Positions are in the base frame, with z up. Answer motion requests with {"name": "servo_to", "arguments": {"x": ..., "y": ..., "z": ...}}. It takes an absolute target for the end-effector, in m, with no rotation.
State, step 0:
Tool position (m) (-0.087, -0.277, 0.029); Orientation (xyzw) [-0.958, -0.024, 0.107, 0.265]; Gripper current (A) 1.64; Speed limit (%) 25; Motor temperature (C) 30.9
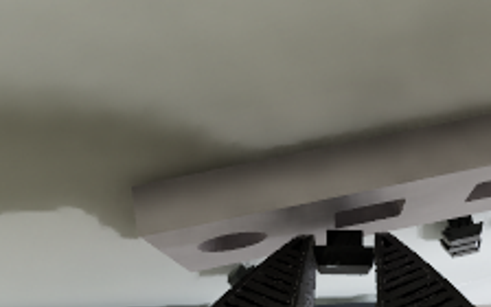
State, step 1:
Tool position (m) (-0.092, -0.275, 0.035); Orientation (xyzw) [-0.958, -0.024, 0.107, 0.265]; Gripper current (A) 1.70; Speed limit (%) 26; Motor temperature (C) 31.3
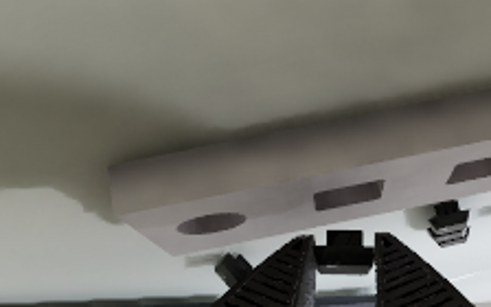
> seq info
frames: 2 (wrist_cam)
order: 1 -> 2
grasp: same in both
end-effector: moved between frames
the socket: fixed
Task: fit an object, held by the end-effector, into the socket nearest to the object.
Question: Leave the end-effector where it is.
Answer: {"name": "servo_to", "arguments": {"x": -0.092, "y": -0.275, "z": 0.035}}
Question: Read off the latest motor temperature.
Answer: 31.3 C
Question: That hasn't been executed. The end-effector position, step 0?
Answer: (-0.087, -0.277, 0.029)
